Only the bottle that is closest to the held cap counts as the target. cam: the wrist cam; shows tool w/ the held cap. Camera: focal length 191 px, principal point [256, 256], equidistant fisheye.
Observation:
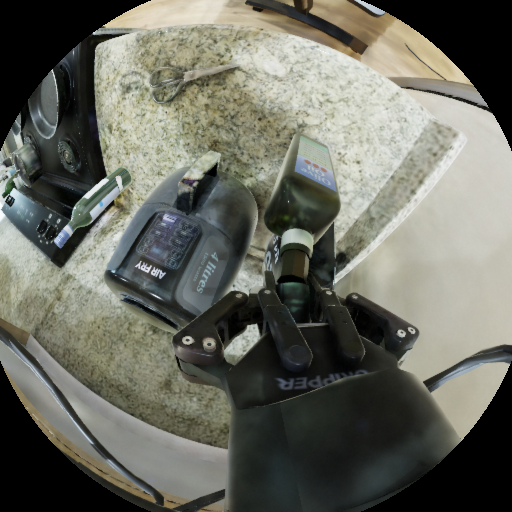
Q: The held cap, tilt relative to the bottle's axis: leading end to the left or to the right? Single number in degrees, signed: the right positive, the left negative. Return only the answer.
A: -10.2
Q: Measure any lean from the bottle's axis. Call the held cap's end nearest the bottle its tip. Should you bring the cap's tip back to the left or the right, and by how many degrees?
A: The right, 10.2°
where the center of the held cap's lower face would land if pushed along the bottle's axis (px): [291, 283]
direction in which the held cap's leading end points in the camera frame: [0.04, -0.90, 0.44]
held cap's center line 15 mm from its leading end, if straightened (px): [287, 304]
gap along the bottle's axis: 5 mm
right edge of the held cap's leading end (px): [308, 287]
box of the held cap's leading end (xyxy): [271, 282, 309, 292]
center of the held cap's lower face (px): [290, 288]
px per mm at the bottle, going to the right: 1.2
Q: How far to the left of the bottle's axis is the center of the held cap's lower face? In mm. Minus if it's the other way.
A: 0
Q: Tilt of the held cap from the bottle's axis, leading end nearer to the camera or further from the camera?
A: nearer
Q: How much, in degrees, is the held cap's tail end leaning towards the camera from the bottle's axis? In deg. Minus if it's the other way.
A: -13.9
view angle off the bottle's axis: 58.1°
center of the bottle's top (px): [291, 283]
